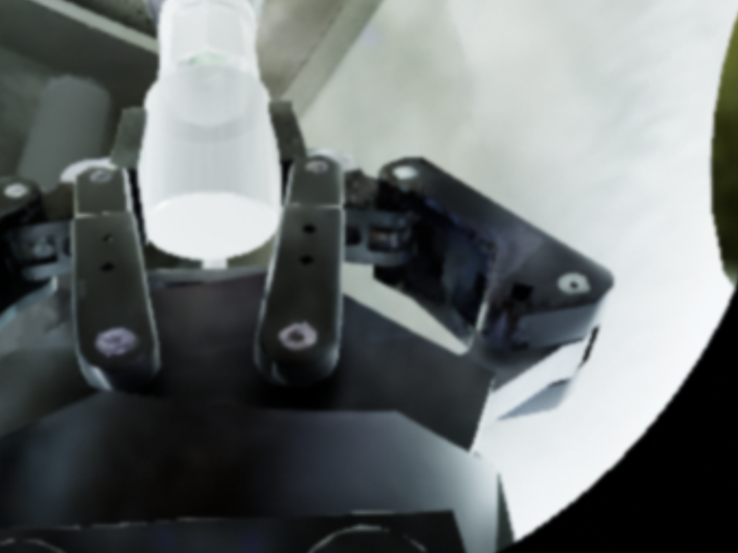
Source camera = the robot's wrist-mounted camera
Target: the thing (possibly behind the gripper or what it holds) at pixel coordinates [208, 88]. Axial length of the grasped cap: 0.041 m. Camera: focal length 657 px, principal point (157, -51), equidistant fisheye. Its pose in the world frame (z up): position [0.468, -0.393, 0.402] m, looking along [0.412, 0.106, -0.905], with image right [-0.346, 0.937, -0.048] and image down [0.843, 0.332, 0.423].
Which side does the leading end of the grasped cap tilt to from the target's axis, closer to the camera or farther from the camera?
Closer

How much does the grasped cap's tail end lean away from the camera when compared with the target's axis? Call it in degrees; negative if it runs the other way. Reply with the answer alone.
10

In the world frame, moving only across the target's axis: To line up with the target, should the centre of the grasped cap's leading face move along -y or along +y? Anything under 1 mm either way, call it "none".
none

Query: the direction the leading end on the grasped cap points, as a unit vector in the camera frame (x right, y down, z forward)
[0.03, -0.57, 0.82]

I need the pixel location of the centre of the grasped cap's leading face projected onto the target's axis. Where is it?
(209, 102)

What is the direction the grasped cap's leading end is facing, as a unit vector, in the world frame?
[-0.15, -0.07, -0.99]

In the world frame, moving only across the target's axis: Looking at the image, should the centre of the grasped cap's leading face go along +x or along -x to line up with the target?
-x

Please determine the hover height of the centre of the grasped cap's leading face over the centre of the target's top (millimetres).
6.6 mm

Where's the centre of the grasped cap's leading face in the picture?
(207, 107)

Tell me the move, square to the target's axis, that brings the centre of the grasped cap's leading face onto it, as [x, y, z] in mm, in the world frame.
[-1.7, -0.2, 0.0]

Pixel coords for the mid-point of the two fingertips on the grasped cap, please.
(209, 137)

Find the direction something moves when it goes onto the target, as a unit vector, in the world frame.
[0.00, 0.00, -1.00]

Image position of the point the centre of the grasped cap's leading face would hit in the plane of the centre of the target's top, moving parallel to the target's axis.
(207, 93)

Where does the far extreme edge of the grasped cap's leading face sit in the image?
(208, 145)
